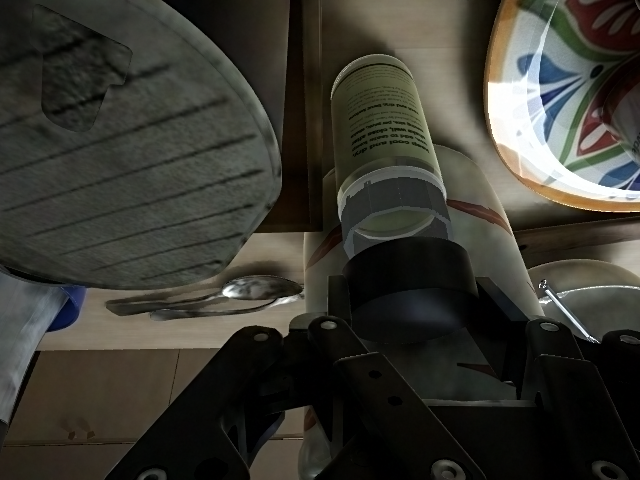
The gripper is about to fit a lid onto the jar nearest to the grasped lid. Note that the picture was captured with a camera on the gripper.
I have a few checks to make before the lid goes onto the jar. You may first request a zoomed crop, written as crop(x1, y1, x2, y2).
crop(300, 160, 530, 390)
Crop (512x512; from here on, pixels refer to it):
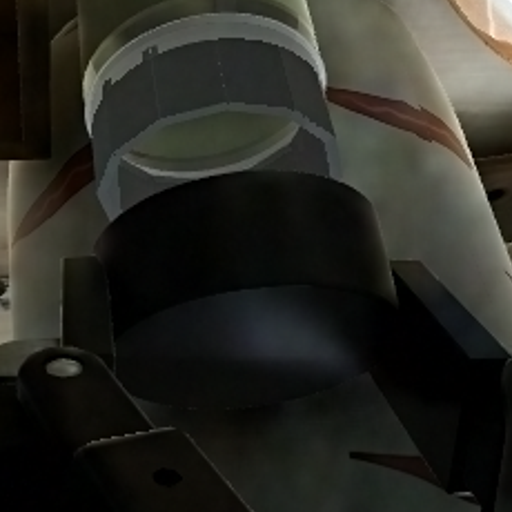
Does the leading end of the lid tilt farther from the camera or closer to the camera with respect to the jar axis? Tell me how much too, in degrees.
Closer, 4°
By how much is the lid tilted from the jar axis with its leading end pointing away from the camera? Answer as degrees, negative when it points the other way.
-4
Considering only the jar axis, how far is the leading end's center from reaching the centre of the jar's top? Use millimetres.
12.2 mm
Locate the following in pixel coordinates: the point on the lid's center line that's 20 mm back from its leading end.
(249, 356)
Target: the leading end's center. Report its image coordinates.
(231, 250)
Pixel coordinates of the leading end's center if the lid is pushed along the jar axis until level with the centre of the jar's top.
(222, 195)
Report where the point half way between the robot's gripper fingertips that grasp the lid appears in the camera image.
(233, 304)
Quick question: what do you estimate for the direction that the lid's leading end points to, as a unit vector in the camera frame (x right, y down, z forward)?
[-0.03, -0.82, 0.57]
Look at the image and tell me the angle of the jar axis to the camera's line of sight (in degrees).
53°
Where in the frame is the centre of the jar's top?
(219, 186)
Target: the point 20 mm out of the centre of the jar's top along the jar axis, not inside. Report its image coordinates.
(236, 280)
